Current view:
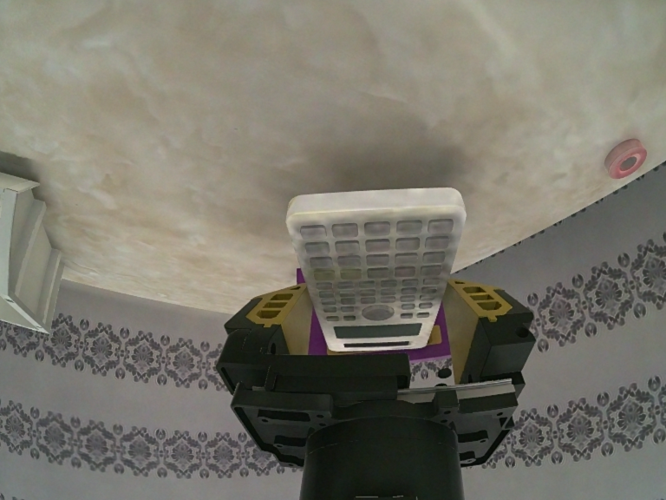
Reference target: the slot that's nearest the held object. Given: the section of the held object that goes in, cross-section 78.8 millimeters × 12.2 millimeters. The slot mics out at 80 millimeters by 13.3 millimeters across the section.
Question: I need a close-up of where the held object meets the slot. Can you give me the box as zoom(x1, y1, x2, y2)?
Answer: zoom(230, 170, 460, 400)
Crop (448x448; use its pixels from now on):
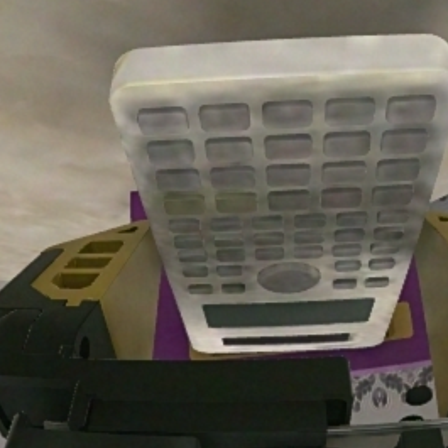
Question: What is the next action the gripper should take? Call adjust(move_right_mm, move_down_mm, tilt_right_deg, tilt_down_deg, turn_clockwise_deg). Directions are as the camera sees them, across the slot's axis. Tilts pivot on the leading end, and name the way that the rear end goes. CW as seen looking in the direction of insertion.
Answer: adjust(5.7, -2.5, -1, 11, -4)
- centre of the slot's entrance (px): [300, 333]
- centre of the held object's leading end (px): [287, 338]
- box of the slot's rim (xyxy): [206, 306, 395, 357]
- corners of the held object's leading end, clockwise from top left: [201, 327], [372, 321], [375, 347], [200, 354]
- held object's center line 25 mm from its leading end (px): [287, 316]
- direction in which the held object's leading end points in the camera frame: [0.12, 0.60, 0.79]
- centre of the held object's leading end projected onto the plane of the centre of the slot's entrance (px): [287, 339]
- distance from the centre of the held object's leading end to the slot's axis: 6 mm
